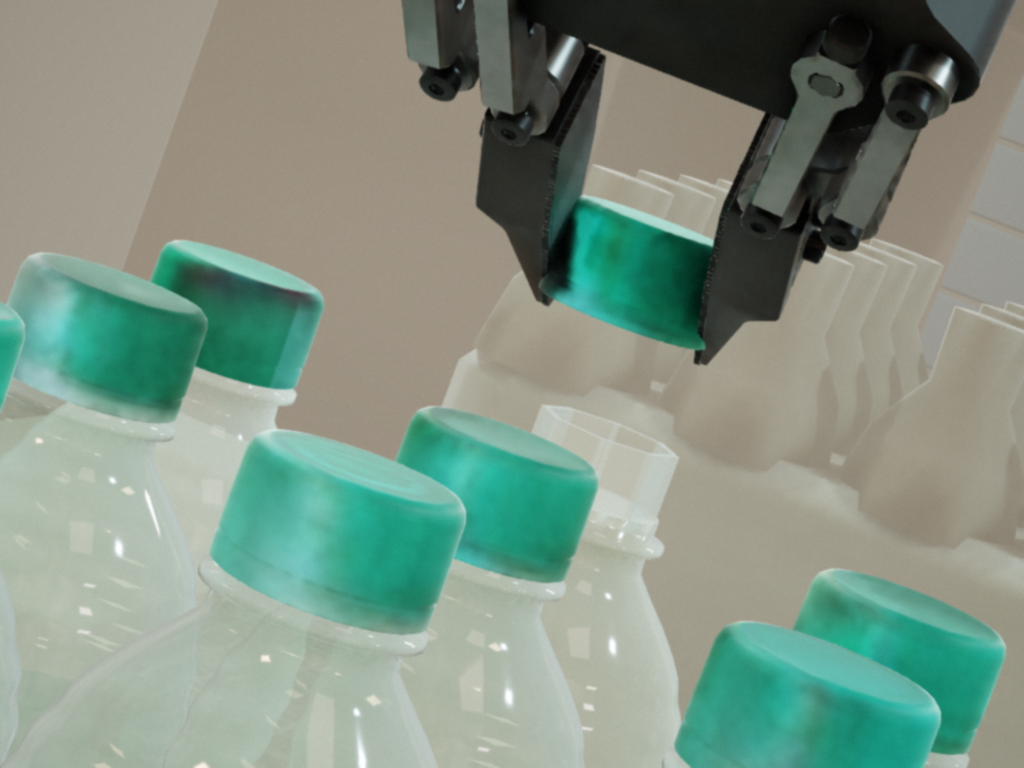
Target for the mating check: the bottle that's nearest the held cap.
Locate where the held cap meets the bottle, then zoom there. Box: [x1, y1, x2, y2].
[370, 120, 740, 490]
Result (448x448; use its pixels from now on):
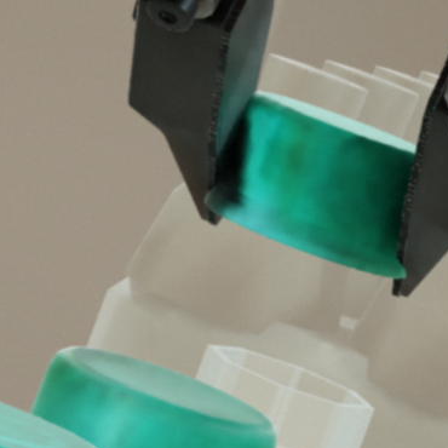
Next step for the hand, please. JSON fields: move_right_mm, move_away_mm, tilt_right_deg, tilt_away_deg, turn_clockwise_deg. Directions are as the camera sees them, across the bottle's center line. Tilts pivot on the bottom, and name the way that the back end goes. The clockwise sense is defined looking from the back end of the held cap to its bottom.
{"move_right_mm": 5.0, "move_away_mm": 2.3, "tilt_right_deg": 0, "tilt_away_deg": 0, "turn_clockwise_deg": 0}
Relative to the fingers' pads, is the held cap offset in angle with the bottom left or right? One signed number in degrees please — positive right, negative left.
0
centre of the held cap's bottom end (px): x=304, y=241
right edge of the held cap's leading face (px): x=406, y=279
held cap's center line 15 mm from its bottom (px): x=341, y=142
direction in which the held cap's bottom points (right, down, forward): [-0.34, 0.93, 0.13]
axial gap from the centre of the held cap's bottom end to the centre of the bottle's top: 19.1 mm
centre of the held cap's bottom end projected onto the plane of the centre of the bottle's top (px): x=257, y=366
